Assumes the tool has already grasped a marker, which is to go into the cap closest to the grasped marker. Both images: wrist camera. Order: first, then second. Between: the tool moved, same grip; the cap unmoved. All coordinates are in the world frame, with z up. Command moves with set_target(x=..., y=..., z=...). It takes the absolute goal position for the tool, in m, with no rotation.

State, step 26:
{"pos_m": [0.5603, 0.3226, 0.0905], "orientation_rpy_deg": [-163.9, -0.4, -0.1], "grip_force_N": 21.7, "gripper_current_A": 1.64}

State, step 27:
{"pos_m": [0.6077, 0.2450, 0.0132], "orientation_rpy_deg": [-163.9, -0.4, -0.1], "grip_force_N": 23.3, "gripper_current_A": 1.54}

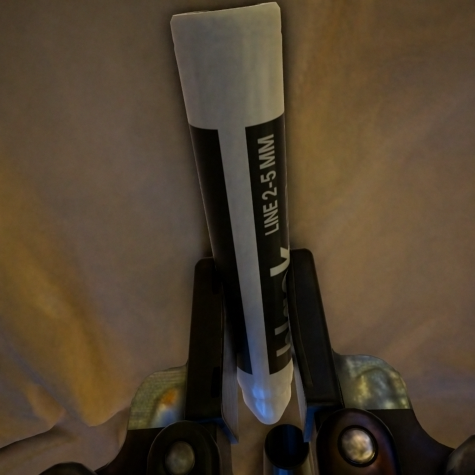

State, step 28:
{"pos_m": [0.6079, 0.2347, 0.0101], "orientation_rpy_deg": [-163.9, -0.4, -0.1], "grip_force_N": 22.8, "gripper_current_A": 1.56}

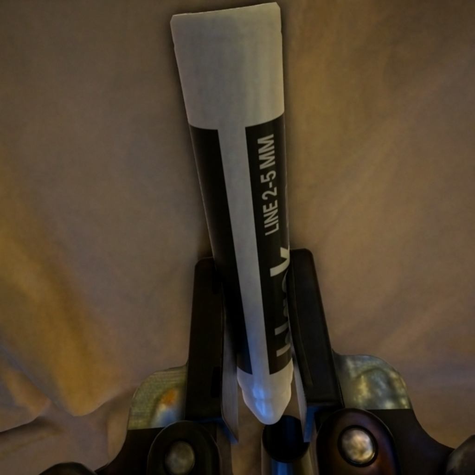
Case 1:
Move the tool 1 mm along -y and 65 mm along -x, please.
set_target(x=0.5429, y=0.2337, z=0.0101)
